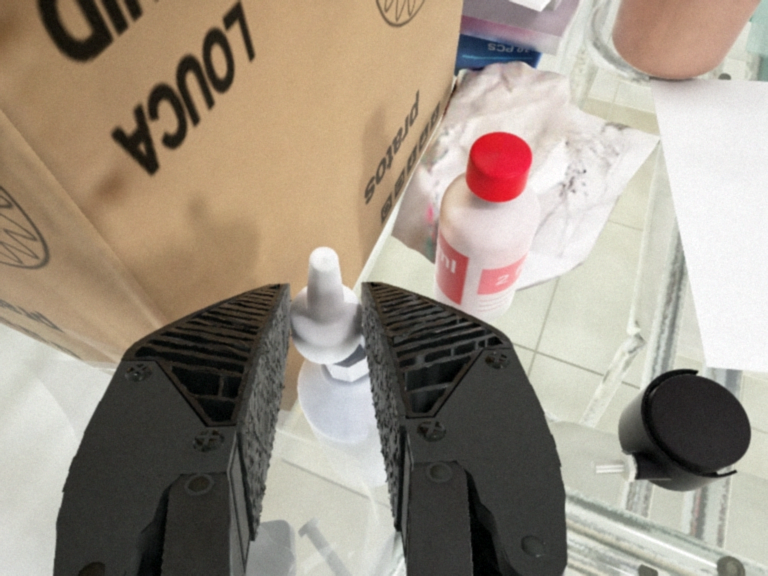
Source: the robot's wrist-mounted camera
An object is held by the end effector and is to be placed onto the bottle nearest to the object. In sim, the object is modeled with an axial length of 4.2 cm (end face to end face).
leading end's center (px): [326, 332]
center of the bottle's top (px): [345, 343]
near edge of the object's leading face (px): [334, 364]
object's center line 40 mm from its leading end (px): [323, 262]
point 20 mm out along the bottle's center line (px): [337, 311]
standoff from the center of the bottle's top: 4.8 mm
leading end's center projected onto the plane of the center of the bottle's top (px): [329, 339]
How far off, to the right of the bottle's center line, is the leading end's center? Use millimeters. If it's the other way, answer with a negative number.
-4.2
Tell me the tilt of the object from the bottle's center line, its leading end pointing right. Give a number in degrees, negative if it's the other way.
-5
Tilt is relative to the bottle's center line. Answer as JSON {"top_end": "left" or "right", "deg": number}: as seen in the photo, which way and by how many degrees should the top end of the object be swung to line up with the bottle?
{"top_end": "left", "deg": 5}
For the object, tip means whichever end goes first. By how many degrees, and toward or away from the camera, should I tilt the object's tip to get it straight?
5 degrees, toward the camera.
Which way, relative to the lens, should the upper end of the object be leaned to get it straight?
Away from the lens
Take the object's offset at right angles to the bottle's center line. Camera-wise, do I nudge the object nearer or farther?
nearer
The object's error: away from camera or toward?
Away from the camera.
